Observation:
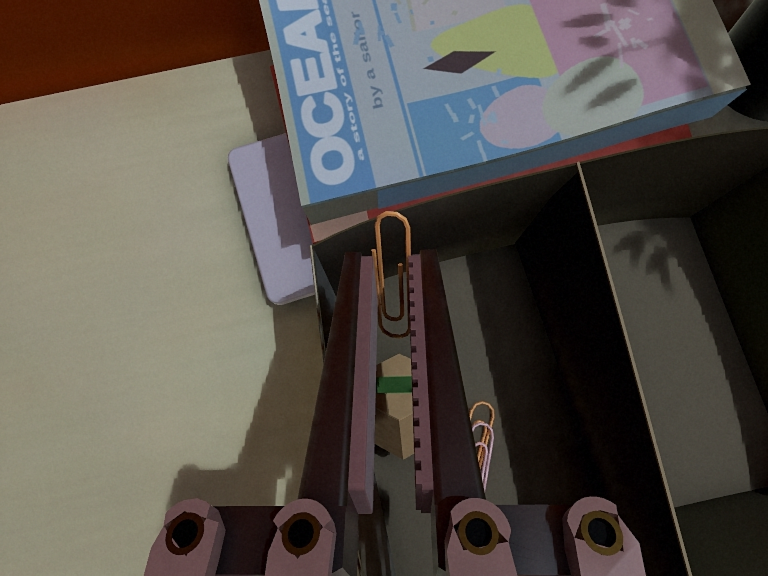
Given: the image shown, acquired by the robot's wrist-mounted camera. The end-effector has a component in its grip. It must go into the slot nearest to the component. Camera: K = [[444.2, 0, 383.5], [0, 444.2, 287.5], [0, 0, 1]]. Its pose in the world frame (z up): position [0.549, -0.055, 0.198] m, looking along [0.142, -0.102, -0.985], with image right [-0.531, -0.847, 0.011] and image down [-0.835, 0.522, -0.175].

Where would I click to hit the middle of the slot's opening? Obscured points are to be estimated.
[399, 384]
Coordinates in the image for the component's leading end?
[395, 337]
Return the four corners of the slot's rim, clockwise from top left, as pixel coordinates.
[376, 377], [421, 376], [422, 392], [376, 392]
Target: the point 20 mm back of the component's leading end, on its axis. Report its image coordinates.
[393, 291]
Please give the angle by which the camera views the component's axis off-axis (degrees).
39
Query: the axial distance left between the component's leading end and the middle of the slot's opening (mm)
22.0
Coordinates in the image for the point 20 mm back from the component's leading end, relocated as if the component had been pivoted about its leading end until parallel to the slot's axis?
[391, 293]
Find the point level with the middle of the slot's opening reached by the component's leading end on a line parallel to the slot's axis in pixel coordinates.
[399, 376]
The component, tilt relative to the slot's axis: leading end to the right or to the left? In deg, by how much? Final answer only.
1° left
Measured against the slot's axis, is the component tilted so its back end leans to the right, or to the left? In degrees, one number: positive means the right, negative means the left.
1
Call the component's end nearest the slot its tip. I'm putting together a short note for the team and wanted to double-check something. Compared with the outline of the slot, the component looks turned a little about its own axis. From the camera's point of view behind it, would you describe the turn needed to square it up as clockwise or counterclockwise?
Counterclockwise
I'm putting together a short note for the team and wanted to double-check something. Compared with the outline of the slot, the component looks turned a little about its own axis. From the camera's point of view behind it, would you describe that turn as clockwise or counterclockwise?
Clockwise
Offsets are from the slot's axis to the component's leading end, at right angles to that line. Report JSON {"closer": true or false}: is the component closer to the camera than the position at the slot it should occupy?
{"closer": false}
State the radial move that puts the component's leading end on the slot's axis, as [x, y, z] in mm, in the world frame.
[-2.2, 1.6, 1.8]
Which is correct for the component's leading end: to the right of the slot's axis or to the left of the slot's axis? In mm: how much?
0.3 mm right
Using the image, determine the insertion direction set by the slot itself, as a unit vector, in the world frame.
[-0.52, 0.23, -0.82]
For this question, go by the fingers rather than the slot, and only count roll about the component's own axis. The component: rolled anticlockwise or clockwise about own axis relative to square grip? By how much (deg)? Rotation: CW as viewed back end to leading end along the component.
12° clockwise
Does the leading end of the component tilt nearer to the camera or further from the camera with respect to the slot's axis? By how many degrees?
1° nearer
